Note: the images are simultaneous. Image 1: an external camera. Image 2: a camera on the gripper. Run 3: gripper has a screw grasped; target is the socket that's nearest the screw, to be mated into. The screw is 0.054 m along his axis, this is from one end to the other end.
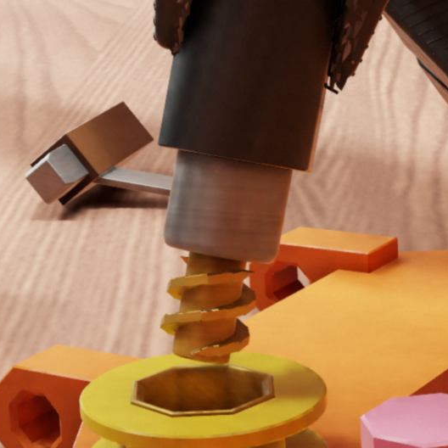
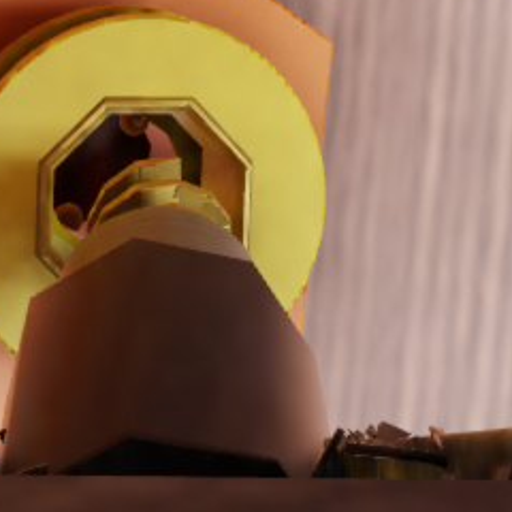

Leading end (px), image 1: [200, 358]
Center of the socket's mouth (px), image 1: [202, 387]
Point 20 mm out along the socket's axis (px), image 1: [194, 247]
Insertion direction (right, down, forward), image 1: [0.07, 0.98, 0.21]
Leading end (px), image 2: [158, 218]
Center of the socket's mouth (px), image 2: [145, 208]
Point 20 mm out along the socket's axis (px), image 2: [207, 258]
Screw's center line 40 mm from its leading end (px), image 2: [160, 474]
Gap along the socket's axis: 0.4 cm
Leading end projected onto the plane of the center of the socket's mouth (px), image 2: [147, 209]
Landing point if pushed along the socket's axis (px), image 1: [201, 387]
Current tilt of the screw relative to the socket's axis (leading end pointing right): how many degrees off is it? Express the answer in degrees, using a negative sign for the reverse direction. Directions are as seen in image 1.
-14
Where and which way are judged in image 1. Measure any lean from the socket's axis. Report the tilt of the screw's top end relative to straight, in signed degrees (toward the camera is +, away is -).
-13°
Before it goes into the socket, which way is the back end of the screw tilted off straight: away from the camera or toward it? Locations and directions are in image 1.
The back end is tilted 13° away from the camera.
